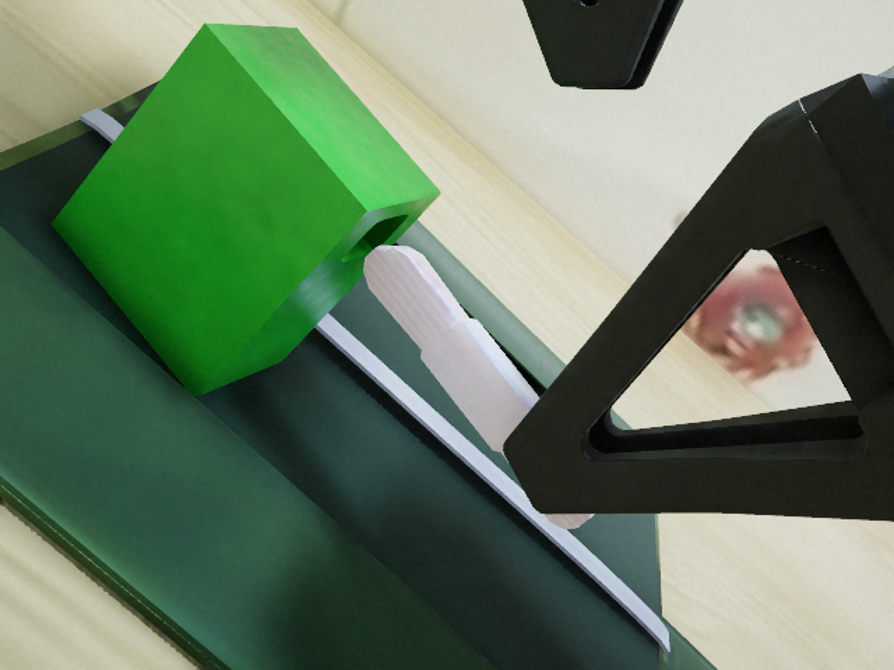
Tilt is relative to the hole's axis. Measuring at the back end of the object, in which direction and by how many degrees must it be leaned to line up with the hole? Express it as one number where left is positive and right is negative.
-3°

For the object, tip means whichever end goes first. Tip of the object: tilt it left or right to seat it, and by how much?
Left by 3°

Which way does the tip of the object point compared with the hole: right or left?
Right

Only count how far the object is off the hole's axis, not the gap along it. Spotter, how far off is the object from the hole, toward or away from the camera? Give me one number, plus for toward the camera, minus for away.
-2 mm

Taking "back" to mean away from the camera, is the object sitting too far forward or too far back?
too far back

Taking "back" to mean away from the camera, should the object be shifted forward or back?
forward

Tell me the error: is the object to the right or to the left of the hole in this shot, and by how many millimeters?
To the left, 1 millimeter

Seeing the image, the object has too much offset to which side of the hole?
The left

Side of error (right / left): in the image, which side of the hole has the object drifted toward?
Left
